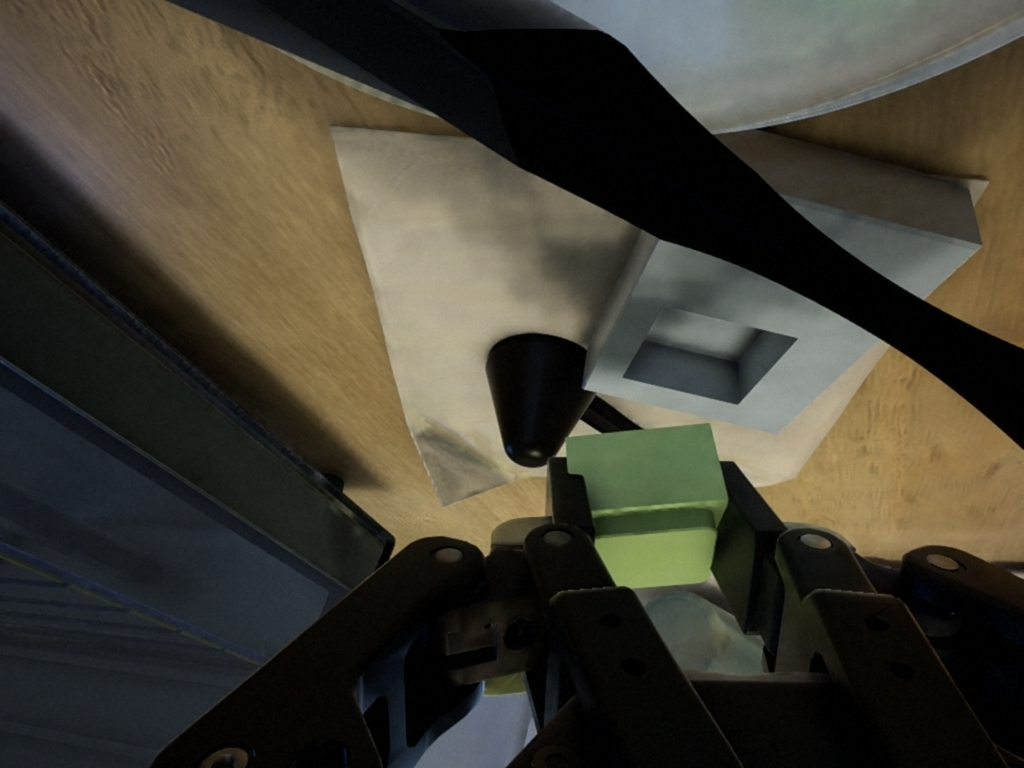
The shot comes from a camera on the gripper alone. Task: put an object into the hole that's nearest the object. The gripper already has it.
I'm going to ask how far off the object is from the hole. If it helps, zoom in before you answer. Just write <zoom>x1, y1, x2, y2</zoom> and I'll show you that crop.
<zoom>360, 210, 870, 720</zoom>
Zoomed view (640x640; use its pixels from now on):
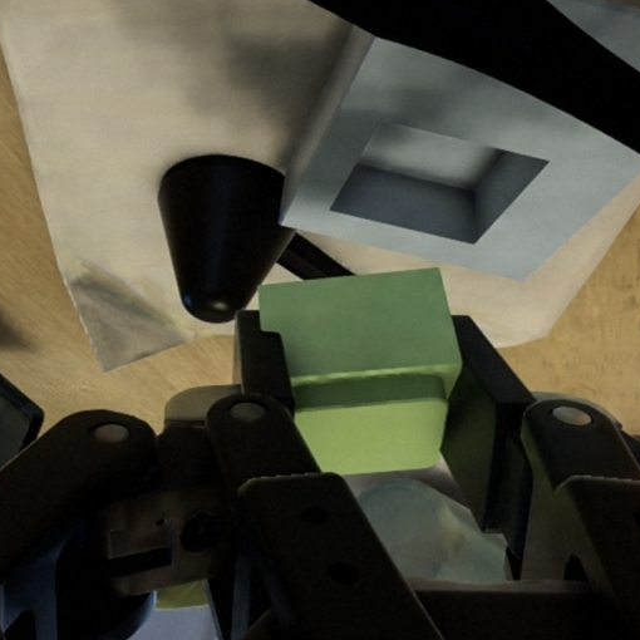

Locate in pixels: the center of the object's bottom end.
[348, 324]

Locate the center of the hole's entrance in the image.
[431, 187]

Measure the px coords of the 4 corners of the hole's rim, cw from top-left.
[381, 120], [550, 161], [474, 244], [328, 210]

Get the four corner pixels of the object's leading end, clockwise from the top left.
[257, 284], [439, 266], [428, 360], [270, 374]

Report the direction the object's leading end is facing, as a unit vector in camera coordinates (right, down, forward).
[-0.02, -0.77, 0.64]

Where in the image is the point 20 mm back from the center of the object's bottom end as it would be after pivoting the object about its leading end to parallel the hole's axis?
[339, 425]

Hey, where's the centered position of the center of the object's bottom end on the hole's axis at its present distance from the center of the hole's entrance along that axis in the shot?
[427, 329]

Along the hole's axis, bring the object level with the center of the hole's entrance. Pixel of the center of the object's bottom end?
[359, 185]

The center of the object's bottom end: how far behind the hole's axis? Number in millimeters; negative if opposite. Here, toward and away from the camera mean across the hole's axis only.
0.5

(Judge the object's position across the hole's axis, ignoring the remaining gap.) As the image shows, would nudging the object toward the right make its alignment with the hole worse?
No

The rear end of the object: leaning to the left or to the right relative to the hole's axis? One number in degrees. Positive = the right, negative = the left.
12

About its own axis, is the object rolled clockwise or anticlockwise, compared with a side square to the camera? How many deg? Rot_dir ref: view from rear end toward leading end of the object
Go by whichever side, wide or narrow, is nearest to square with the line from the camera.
Clockwise, 4°

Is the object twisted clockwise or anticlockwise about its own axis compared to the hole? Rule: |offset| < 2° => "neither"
Anticlockwise

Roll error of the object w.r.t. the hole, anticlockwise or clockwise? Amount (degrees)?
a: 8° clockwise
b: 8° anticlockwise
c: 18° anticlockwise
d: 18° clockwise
c

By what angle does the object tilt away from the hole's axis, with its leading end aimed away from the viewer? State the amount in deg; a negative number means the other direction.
6

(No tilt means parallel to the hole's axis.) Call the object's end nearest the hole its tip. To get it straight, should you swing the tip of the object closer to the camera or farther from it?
closer

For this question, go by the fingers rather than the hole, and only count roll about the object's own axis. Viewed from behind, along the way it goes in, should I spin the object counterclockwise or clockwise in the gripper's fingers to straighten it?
clockwise

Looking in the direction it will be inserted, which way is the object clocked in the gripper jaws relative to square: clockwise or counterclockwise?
Counterclockwise
